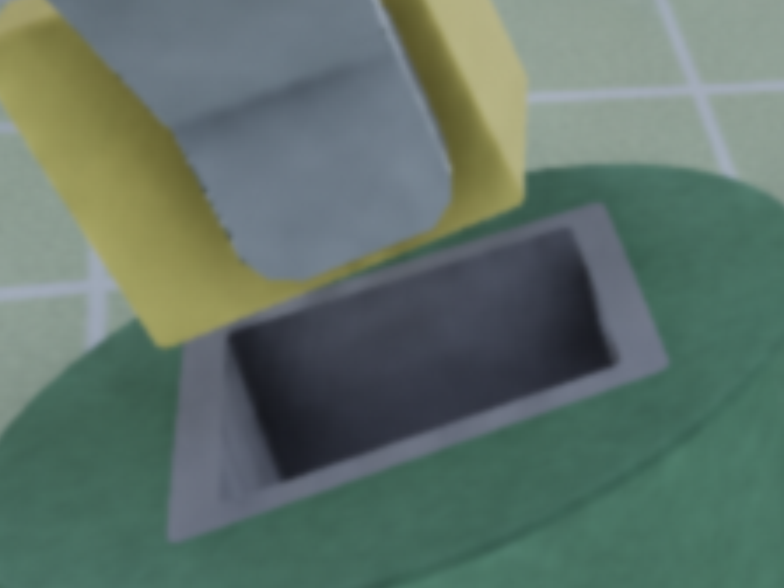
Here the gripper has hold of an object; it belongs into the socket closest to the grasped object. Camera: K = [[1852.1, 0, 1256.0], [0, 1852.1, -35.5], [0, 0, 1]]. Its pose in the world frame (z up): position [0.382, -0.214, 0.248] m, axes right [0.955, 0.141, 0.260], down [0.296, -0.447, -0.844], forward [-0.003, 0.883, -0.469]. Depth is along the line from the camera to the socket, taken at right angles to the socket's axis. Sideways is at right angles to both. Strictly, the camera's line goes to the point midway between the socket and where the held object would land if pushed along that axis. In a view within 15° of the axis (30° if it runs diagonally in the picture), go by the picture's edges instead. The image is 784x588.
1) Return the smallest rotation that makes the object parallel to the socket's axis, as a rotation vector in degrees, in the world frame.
[-4, 8, -2]
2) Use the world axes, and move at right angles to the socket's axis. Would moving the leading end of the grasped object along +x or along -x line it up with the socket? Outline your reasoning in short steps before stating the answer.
Move right ≈ 0.3 mm, along [0.72, 0.64, 0.26]
Move farther from the camera ≈ -9.8 mm, along [-0.57, 0.76, -0.31]
x: 0.3 × 0.72 + -9.8 × -0.57 = 5.8 mm
So: +x
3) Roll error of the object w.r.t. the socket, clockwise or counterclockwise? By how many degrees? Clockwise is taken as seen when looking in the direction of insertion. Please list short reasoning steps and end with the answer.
Across its leading end, its midline runs from (189, 272) to (529, 137)
Matched to the socket, that would run from (187, 282) to (528, 129)
So it's rolled about 7° clockwise
So: 7° clockwise
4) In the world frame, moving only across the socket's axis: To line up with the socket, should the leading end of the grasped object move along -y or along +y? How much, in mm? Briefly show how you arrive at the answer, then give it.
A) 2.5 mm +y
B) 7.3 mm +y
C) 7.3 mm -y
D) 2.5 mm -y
Move right ≈ 0.3 mm, along [0.72, 0.64, 0.26]
Move farther from the camera ≈ -9.8 mm, along [-0.57, 0.76, -0.31]
y: 0.3 × 0.64 + -9.8 × 0.76 = -7.3 mm
So: C
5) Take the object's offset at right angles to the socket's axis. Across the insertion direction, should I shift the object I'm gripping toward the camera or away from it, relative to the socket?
I should shift it toward the camera.
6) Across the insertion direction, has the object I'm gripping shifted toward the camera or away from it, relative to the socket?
It has shifted away from the camera.
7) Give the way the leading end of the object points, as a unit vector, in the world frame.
[0.51, 0.00, -0.86]
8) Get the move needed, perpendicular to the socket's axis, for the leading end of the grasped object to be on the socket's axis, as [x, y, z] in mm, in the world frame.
[5.8, -7.3, 3.1]
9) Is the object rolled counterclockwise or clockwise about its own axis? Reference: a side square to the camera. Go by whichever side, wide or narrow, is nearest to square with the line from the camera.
Clockwise
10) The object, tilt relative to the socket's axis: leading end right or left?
Right
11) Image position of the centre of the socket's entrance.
(415, 348)
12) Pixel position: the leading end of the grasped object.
(362, 203)
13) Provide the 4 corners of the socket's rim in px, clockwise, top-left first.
(225, 333), (572, 224), (622, 364), (217, 505)
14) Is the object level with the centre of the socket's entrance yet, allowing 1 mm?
No
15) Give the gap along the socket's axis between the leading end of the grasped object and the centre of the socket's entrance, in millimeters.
12.8
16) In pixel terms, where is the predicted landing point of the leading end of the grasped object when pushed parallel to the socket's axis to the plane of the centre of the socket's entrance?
(399, 310)
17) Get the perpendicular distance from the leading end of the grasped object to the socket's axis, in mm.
9.8
